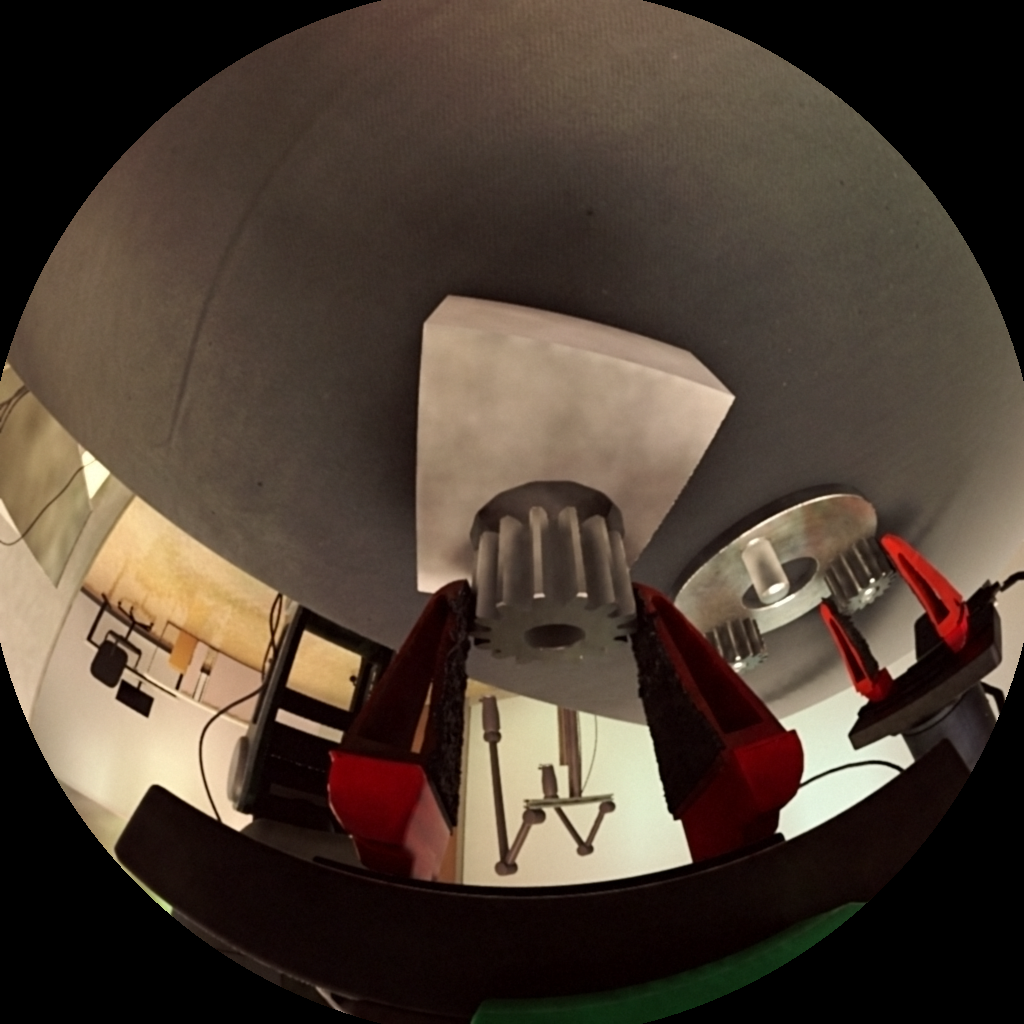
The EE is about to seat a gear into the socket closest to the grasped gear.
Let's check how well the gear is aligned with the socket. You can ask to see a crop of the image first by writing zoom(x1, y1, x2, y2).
zoom(450, 430, 700, 680)
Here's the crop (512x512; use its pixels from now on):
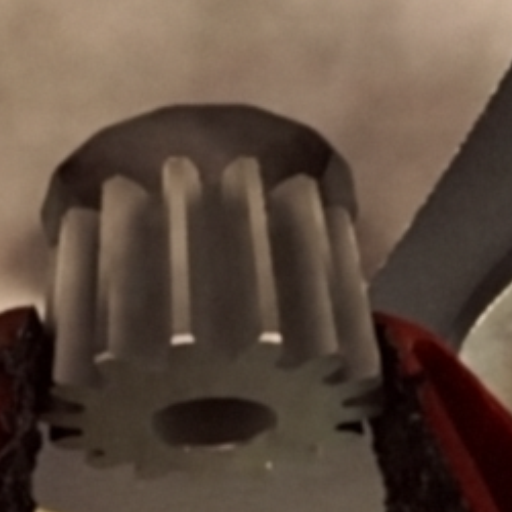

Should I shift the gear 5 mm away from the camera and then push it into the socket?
No. That move goes the wrong way. Move the gear 5 mm toward the camera. Then guide it straight in.
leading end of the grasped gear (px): (203, 260)
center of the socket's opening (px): (200, 225)
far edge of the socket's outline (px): (206, 313)
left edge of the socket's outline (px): (43, 235)
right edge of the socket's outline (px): (357, 212)
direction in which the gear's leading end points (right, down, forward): [0.02, -0.72, 0.69]
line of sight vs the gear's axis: 53.4°
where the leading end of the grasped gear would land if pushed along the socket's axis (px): (202, 245)
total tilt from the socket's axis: 1.2°
